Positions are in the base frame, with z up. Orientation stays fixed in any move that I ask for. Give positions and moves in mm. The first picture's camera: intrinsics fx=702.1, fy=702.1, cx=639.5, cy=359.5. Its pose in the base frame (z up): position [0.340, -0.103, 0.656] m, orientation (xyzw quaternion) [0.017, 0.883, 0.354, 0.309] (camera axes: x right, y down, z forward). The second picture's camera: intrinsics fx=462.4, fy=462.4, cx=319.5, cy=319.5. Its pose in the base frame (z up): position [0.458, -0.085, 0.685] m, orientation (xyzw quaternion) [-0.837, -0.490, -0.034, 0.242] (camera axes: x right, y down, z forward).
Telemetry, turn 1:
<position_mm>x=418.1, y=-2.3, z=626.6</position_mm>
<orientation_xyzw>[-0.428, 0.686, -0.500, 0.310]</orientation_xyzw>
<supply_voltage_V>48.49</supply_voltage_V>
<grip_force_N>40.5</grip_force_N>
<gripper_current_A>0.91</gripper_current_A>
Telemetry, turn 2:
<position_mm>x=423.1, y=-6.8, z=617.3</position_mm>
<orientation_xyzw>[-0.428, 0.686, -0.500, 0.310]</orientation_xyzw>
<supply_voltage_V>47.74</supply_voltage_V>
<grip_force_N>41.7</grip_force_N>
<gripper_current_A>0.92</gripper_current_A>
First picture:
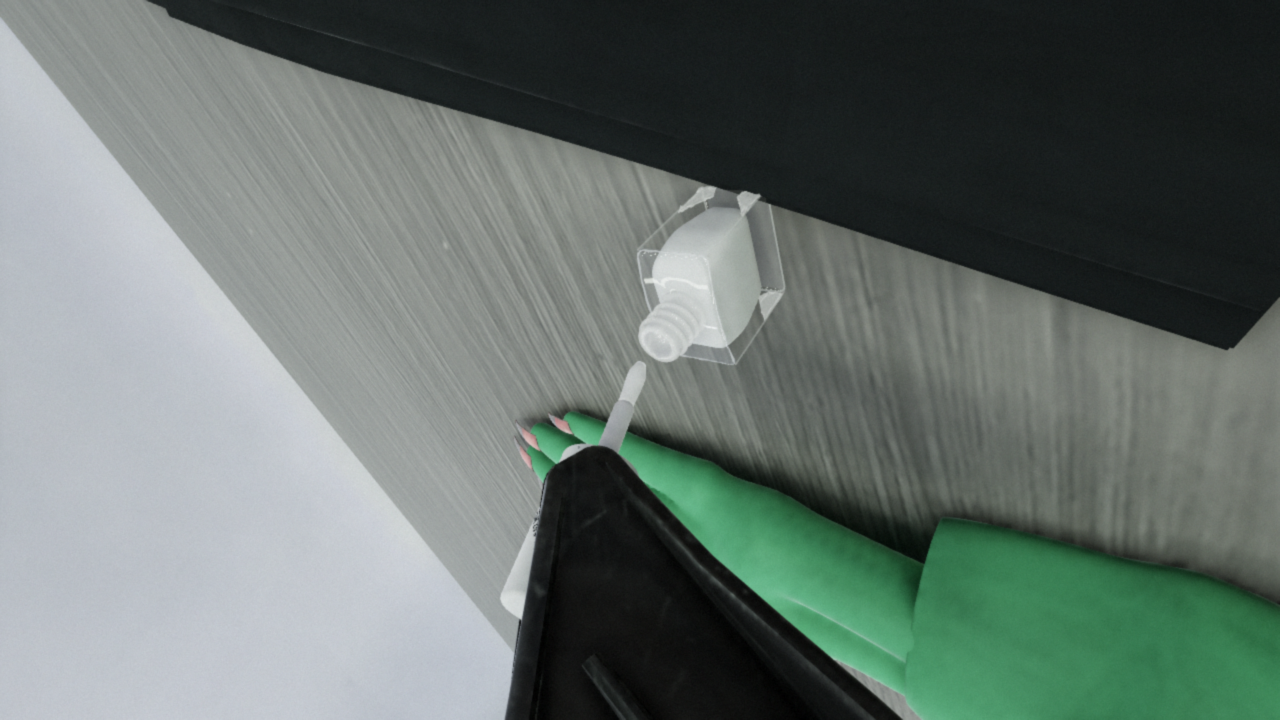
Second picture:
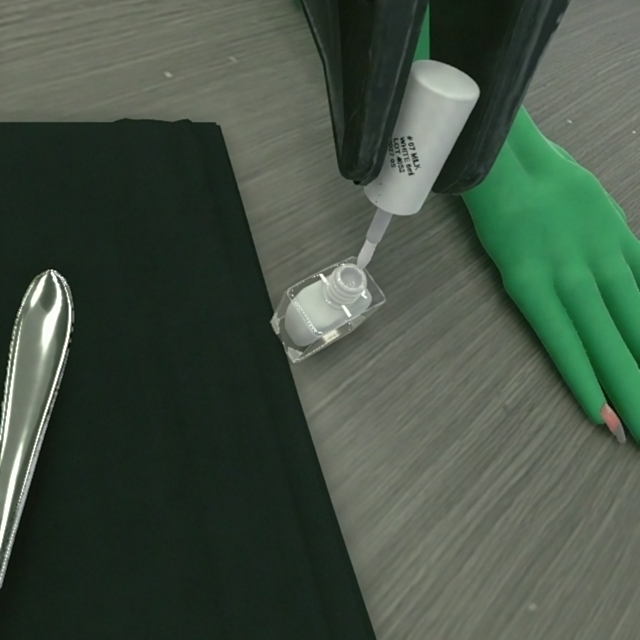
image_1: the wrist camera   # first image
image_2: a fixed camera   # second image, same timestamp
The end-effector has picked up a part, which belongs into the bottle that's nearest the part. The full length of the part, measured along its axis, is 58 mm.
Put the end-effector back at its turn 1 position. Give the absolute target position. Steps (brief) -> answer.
Now at x=423.1, y=-6.8, z=617.3
Move by x=-5.0, y=4.5, z=9.3
x: 423.1 - 5.0 = 418.1
y: -6.8 + 4.5 = -2.3
z: 617.3 + 9.3 = 626.6
So: x=418.1, y=-2.3, z=626.6
